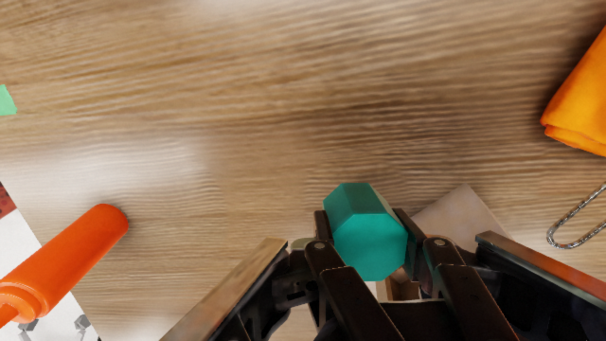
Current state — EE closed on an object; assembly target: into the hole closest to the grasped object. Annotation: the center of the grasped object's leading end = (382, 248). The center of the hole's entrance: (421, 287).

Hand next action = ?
Turn the object 11 degrees clockwise, as seen from its back end. Shift the object 2.4 mm towards the camera. Then guide it straight in.
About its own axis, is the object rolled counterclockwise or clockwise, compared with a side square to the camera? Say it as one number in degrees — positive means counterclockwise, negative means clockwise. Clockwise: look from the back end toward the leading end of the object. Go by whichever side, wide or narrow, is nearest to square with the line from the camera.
-13
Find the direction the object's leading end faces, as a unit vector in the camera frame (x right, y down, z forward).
[0.71, 0.66, 0.23]
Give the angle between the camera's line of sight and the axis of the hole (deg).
49 degrees
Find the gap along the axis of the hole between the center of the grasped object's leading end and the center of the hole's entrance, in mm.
33.0 mm
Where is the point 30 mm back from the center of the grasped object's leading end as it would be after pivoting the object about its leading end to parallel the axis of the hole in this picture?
(346, 213)
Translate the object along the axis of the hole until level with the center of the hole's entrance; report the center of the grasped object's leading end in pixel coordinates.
(420, 284)
